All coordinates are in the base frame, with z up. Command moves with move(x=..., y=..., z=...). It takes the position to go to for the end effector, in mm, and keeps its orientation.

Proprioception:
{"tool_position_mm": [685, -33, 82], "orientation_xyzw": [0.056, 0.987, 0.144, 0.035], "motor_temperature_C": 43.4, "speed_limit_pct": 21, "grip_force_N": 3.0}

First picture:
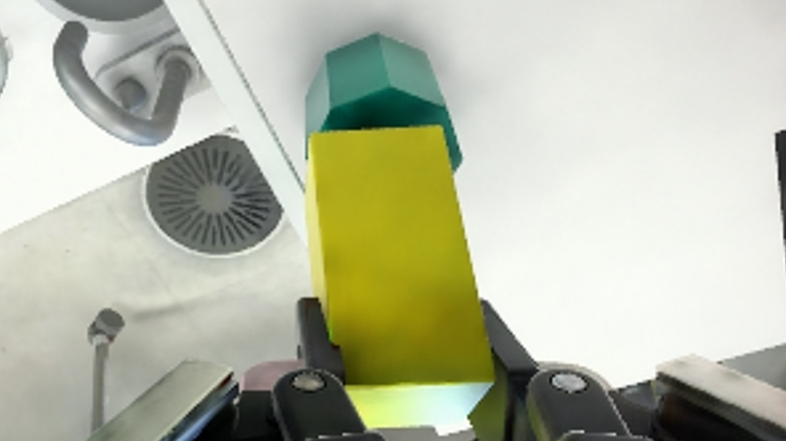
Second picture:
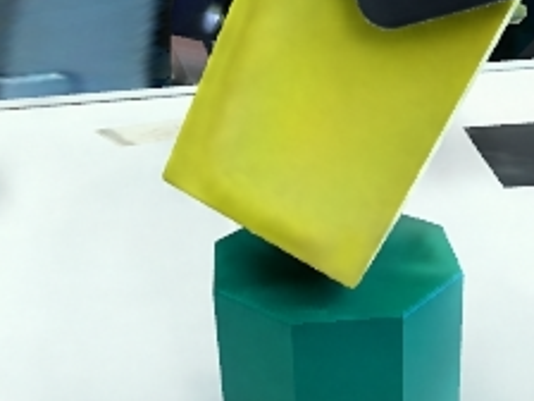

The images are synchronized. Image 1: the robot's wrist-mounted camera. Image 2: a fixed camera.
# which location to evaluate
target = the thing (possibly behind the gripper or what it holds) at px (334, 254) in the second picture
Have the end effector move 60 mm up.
move(x=685, y=-33, z=142)

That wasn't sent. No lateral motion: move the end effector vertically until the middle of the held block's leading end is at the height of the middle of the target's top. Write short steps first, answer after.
Now at [685, -33, 82]
Move by [0, 0, -11]
x: 685 + 0 = 685
y: -33 + 0 = -33
z: 82 - 11 = 71
Answer: move(x=685, y=-33, z=71)
